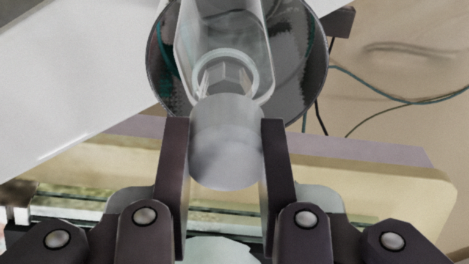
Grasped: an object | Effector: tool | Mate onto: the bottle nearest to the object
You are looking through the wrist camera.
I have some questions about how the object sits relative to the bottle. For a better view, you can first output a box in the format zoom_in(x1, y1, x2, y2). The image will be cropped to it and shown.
zoom_in(150, 40, 310, 200)
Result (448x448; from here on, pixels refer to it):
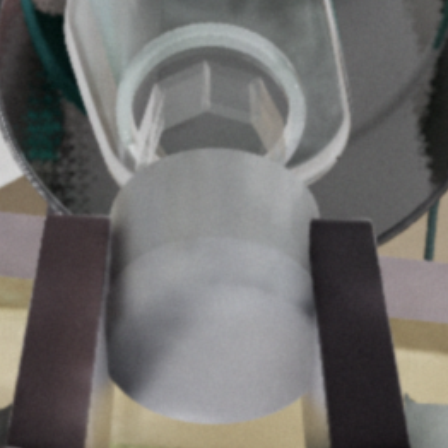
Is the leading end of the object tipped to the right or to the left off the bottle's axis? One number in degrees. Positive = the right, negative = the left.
0.4
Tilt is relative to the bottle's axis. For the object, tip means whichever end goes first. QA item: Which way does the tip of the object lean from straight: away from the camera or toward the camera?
The tip leans 12.4° toward the camera.
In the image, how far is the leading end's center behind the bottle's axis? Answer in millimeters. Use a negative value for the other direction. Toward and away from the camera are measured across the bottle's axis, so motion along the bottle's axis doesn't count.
-2.8
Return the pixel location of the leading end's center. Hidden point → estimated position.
[214, 223]
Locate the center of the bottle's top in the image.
[210, 167]
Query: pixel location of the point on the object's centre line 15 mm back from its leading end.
[214, 328]
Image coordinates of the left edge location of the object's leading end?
[109, 223]
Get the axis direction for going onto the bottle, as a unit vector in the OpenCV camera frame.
[-0.02, -0.57, 0.82]
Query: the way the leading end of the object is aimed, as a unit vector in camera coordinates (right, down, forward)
[-0.01, -0.73, 0.68]
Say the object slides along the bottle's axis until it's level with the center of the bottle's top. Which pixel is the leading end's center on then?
[214, 147]
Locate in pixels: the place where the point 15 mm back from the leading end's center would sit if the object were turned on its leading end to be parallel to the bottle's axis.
[215, 305]
